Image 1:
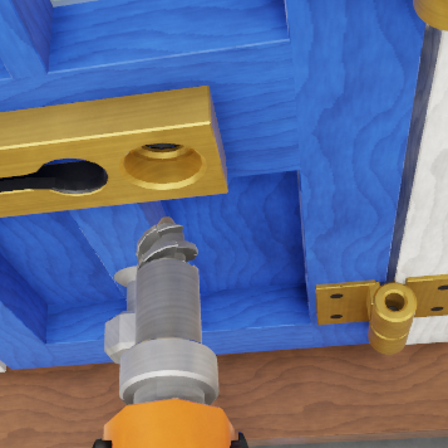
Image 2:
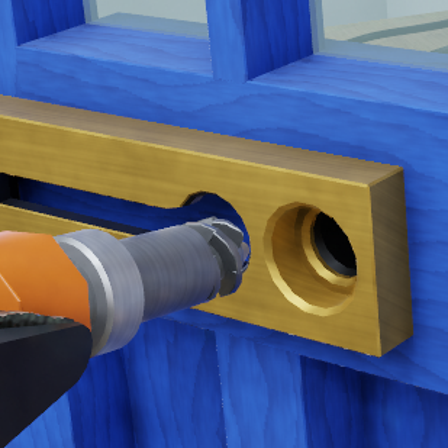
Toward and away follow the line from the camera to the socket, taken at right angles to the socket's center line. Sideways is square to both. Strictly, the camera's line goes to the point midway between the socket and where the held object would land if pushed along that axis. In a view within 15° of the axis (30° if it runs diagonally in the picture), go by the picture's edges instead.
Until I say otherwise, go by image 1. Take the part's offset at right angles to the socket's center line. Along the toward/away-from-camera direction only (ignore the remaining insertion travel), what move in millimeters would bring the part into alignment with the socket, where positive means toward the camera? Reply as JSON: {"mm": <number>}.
{"mm": -9.1}
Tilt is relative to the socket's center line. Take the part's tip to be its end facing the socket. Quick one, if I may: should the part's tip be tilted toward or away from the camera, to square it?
Toward
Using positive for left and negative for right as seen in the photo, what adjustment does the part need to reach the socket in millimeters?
+0.6 mm
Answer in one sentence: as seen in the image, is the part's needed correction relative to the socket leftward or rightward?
Its needed correction is leftward.
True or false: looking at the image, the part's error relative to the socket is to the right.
True
